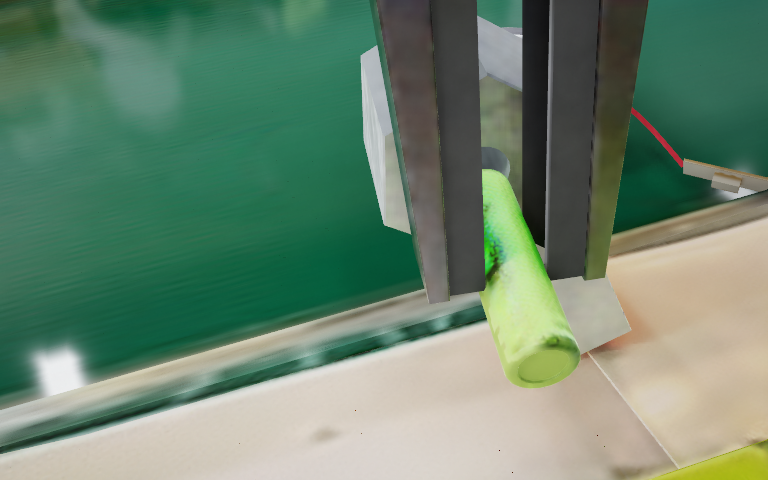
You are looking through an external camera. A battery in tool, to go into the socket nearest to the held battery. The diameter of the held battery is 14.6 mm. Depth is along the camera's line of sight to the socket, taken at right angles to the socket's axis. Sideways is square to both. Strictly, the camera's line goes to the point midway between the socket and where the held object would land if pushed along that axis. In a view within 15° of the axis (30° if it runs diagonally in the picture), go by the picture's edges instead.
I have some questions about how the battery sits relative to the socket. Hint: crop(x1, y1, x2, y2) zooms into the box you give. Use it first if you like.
crop(340, 60, 660, 380)
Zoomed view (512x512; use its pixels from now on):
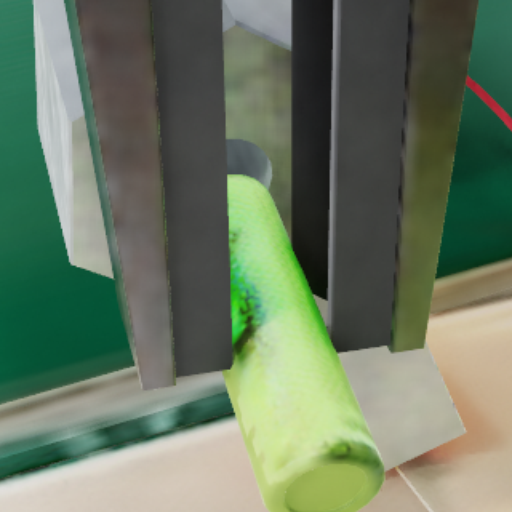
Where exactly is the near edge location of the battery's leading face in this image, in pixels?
[207, 176]
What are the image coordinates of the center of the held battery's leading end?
[222, 210]
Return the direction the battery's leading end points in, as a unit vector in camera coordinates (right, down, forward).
[-0.14, -0.68, 0.72]
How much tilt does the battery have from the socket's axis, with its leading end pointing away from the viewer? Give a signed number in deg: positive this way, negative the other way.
-2
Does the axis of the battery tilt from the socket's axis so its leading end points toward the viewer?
Yes
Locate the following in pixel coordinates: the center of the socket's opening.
[221, 182]
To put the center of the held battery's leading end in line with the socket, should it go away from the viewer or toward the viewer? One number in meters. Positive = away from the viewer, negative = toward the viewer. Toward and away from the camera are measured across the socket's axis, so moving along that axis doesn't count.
-0.0038
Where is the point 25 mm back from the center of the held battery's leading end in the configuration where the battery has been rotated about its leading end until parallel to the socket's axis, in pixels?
[269, 322]
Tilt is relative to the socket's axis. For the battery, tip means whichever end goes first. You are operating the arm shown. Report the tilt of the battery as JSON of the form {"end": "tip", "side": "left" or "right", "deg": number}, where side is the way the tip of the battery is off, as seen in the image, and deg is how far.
{"end": "tip", "side": "right", "deg": 2}
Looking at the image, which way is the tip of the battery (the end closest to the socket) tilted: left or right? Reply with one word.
right
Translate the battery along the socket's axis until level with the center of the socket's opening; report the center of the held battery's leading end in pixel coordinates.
[220, 204]
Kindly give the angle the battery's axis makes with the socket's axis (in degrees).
3 deg
